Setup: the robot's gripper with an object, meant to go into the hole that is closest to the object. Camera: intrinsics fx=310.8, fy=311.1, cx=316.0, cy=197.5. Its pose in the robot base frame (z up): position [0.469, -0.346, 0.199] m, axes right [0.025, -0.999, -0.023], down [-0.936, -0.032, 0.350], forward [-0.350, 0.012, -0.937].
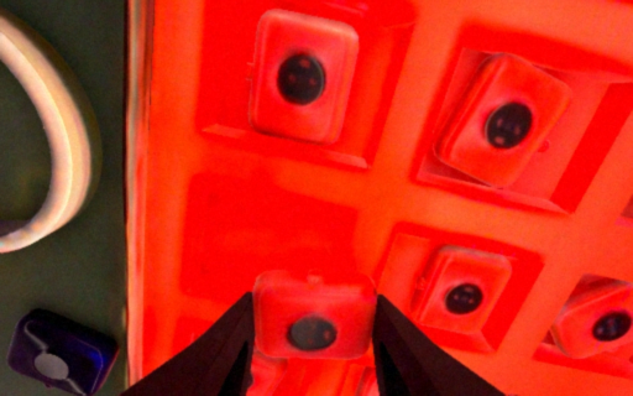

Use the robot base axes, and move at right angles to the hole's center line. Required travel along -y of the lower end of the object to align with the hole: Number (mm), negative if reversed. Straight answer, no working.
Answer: -20

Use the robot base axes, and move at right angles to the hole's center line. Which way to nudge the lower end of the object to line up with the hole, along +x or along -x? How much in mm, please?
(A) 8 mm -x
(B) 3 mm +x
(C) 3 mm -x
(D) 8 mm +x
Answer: D

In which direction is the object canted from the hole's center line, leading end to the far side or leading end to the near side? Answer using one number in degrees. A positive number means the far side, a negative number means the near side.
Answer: -4

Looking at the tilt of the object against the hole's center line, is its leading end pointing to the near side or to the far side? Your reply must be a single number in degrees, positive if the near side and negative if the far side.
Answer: 4

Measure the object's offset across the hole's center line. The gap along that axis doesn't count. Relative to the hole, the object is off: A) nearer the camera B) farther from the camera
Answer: B

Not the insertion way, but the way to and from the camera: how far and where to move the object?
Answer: 5 mm closer to the camera

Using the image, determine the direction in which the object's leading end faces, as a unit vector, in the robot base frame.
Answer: [0.08, 0.03, -1.00]

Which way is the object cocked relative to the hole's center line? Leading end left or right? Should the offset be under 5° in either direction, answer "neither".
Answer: neither

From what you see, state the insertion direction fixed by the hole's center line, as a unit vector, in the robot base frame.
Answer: [0.00, 0.00, -1.00]

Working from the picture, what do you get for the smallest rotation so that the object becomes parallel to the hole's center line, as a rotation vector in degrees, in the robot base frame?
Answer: [-1, 5, 0]

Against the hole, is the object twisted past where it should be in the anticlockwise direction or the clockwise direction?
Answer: anticlockwise
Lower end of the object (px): (314, 307)
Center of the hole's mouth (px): (266, 259)
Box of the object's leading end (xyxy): [254, 266, 377, 343]
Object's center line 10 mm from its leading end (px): (313, 330)
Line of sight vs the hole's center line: 33°
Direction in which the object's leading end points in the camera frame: [0.00, -0.42, 0.91]
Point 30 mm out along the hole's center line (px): (250, 310)
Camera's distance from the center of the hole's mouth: 13.0 cm
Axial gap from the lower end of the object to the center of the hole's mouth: 18 mm
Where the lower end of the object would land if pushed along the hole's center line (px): (315, 277)
